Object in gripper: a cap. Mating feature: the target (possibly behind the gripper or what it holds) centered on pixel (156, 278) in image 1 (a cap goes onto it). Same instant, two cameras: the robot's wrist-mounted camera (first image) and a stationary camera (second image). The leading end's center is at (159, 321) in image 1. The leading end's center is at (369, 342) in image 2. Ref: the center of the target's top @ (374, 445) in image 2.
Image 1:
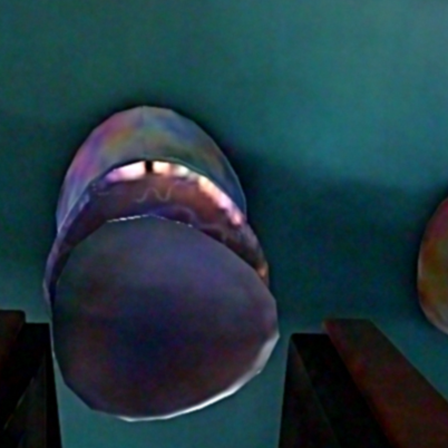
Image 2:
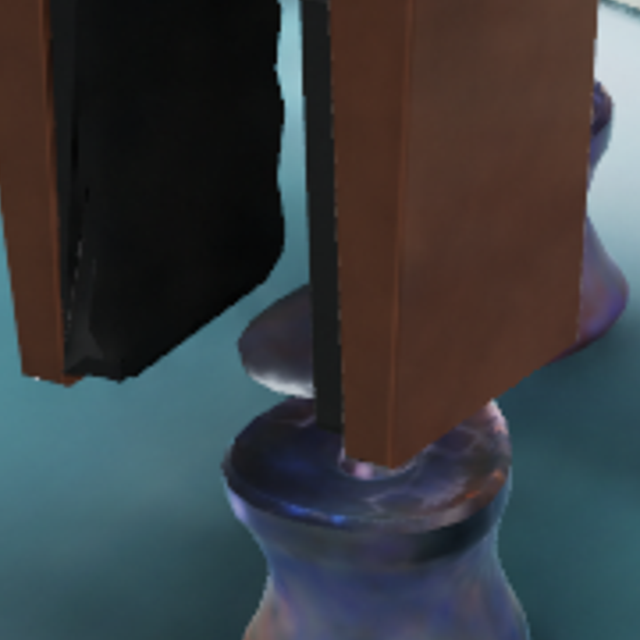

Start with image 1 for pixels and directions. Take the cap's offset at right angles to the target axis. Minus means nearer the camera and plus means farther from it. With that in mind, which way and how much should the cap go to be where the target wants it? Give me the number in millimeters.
+0.7 mm

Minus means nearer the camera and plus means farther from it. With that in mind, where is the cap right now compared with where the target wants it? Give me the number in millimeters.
-0.7 mm

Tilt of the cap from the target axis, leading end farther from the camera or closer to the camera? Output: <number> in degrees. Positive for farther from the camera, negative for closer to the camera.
3

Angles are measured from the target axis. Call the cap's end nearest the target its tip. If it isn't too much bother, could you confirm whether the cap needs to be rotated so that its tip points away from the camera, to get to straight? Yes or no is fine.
No
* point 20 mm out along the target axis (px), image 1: (164, 401)
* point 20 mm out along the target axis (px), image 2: (354, 230)
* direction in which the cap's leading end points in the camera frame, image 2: [0.02, 0.85, 0.53]
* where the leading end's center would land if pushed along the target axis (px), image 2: (378, 441)
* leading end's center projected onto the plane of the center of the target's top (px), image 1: (156, 273)
